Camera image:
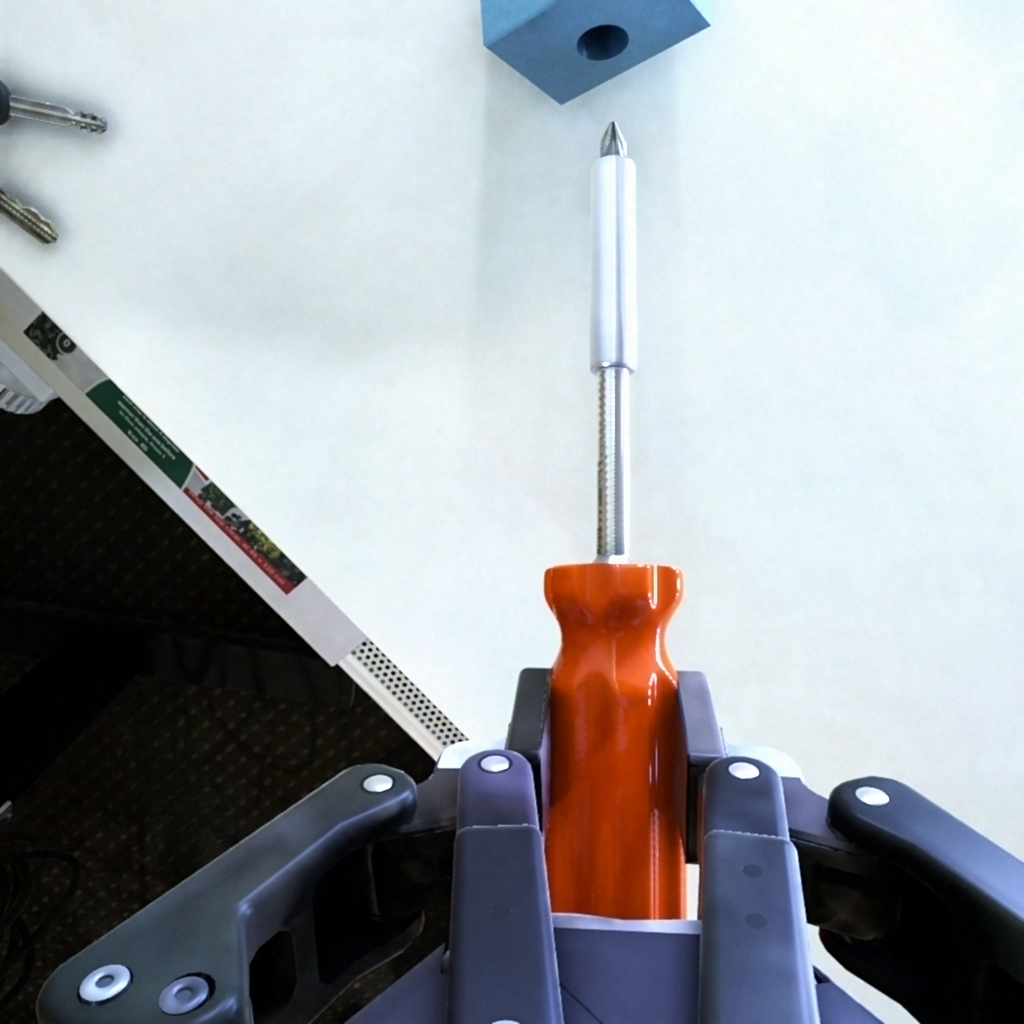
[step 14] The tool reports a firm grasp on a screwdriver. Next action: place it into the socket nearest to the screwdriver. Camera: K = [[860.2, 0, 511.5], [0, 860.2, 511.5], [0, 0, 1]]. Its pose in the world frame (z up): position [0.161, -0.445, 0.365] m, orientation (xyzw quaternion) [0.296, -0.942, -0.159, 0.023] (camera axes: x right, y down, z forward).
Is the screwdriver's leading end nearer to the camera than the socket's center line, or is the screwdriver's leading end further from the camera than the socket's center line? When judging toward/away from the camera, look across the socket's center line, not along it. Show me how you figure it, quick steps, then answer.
Leading end at [613, 122], socket at [602, 43]
Gap along the axis ≈ 22.5 mm
Pushed straight in, it lands at [604, 34]
Its miss has a component of 8.4 px nearer to the camera
Scale that way ≈ 2.86 px/mm
Offset = 8.4 / 2.86 = 2.9 mm
Final answer: Nearer
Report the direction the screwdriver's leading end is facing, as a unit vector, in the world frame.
[0.51, -0.73, -0.45]
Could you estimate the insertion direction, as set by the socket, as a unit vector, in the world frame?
[0.58, -0.68, -0.45]
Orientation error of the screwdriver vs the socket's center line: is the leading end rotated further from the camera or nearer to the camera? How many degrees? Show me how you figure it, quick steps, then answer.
If it were straight, the screwdriver would be seen about 58° from end-on
It's seen about 57° from end-on
Its back end leans 58 - 57 = 1° nearer to the camera, so its leading end points further from the camera
Final answer: 1° further
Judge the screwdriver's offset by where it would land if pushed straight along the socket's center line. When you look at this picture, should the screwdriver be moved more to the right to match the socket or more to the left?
left
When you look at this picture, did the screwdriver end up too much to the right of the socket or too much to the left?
right
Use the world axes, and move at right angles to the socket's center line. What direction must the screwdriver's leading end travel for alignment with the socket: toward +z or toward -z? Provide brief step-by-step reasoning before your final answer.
Move to the right ≈ -0.7 mm, along [-0.74, -0.67, 0.07]
Move further from the camera ≈ 2.9 mm, along [-0.35, 0.29, -0.89]
z: -0.7 × 0.07 + 2.9 × -0.89 = -2.6 mm
Final answer: -z
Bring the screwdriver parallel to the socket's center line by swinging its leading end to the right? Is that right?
No
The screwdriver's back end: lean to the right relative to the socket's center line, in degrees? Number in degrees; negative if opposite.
-5
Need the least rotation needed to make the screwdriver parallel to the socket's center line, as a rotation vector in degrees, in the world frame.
[1, -2, 4]
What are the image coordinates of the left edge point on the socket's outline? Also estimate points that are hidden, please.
[576, 47]
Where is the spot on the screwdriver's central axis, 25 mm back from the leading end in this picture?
[613, 223]
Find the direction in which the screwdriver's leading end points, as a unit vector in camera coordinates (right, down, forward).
[0.02, -0.99, 0.15]
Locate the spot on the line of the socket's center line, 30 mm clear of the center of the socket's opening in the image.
[613, 159]
